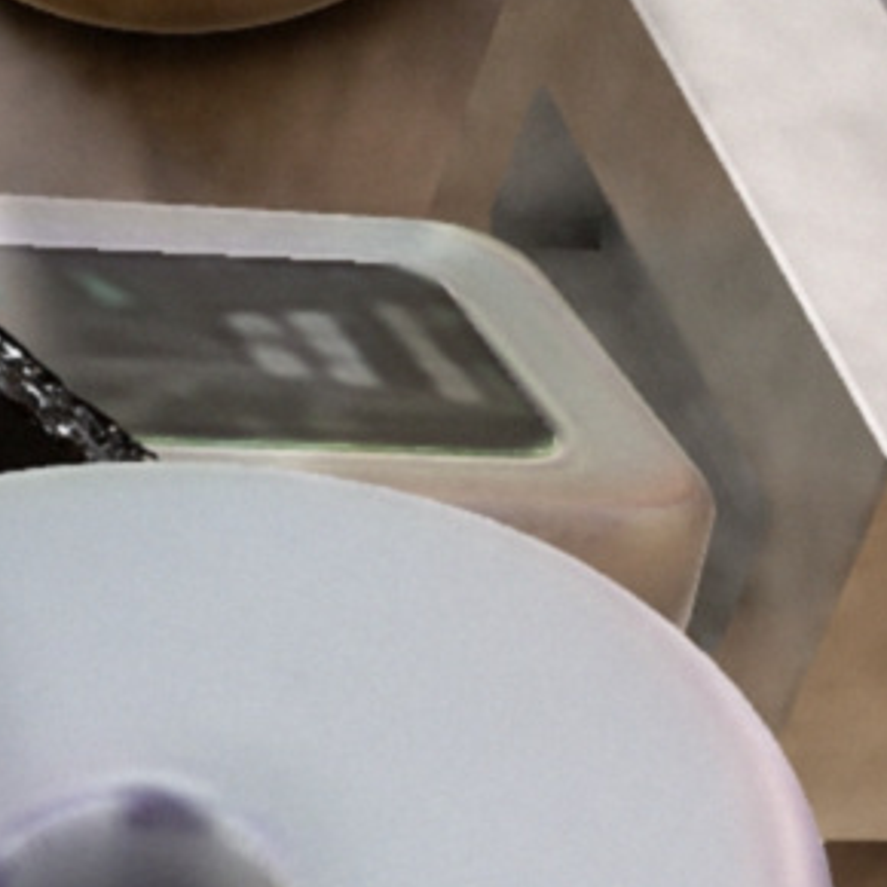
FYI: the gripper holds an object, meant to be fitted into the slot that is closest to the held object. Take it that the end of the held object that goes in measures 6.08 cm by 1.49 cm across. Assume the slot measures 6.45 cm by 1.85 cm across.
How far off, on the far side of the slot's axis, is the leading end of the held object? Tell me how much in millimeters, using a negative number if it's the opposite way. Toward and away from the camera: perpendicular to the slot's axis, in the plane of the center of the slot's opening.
0.8

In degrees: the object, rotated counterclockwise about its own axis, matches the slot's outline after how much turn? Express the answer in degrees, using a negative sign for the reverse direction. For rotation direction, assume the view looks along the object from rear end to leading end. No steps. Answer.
-11

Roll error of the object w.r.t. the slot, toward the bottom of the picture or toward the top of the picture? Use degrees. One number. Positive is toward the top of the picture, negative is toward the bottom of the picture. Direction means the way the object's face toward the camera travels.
11

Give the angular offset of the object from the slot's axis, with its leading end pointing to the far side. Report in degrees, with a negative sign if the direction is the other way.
0

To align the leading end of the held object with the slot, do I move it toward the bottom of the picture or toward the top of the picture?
up

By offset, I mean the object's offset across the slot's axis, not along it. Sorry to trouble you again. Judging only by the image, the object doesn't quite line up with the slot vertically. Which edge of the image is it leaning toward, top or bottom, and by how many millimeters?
Bottom, 6.3 mm
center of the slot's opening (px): (623,365)
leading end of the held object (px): (611,433)
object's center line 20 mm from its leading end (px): (415,425)
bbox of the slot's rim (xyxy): [482, 74, 775, 670]
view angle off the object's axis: 64°
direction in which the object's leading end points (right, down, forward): [0.90, 0.02, 0.44]
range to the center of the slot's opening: 71.2 cm
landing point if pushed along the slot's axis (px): (616,433)
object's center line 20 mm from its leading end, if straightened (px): (415,426)
